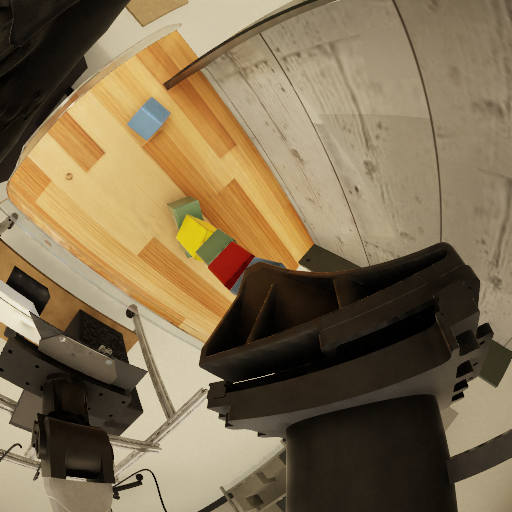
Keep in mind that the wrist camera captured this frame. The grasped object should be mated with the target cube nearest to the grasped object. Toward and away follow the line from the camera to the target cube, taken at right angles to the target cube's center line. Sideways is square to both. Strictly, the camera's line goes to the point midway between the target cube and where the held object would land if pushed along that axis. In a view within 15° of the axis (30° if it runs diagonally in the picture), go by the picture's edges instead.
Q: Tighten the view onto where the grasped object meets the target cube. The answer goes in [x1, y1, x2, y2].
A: [200, 220, 300, 320]
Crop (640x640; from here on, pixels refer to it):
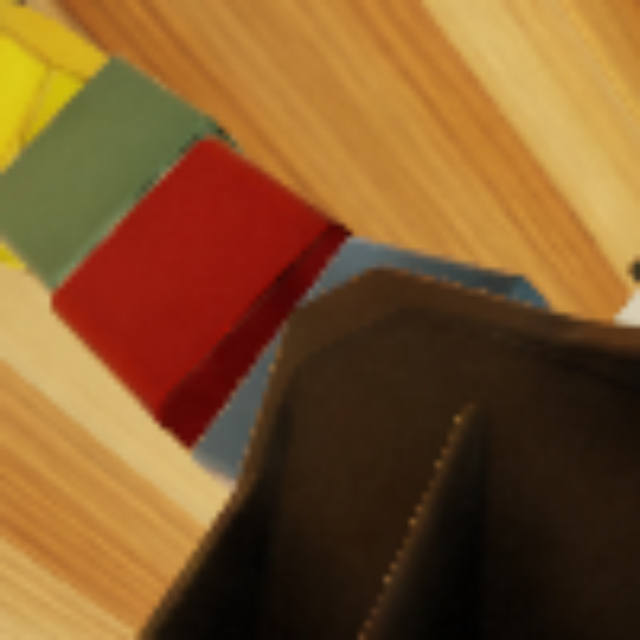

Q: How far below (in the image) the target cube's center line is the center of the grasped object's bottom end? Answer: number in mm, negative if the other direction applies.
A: 0
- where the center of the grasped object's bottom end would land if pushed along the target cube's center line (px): (316, 388)
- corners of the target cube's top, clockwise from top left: (338, 212), (465, 363), (293, 546), (144, 415)
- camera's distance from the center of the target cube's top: 18.1 cm
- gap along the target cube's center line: 7 mm

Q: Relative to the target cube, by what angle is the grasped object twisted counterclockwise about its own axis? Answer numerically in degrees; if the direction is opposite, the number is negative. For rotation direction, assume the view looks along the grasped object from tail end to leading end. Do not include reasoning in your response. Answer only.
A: +1
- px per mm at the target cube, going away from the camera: 6.7
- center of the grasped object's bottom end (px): (351, 418)

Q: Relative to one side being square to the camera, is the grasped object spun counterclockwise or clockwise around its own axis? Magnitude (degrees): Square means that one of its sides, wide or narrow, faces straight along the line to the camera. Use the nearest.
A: clockwise, 17°

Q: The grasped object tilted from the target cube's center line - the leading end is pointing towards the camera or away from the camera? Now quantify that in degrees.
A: away, 9°

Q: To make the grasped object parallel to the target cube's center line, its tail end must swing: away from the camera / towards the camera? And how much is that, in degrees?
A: away, 9°
